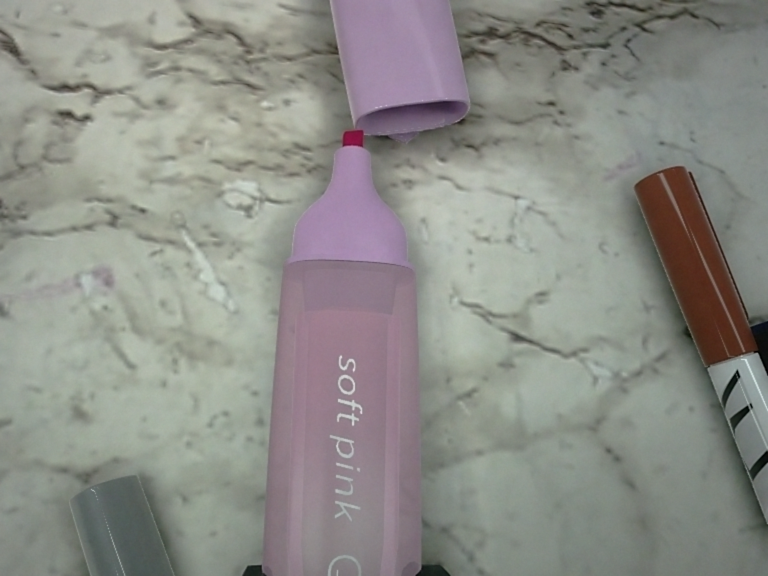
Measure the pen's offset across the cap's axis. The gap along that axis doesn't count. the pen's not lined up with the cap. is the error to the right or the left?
to the left
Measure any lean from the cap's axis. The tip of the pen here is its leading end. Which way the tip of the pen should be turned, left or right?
It should be turned to the left.
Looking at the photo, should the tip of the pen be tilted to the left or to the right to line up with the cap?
To the left.
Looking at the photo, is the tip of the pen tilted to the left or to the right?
To the right.
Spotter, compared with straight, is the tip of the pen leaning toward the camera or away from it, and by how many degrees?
Away from the camera, 10°
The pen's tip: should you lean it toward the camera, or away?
toward
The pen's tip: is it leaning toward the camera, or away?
away
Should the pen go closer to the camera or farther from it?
Farther
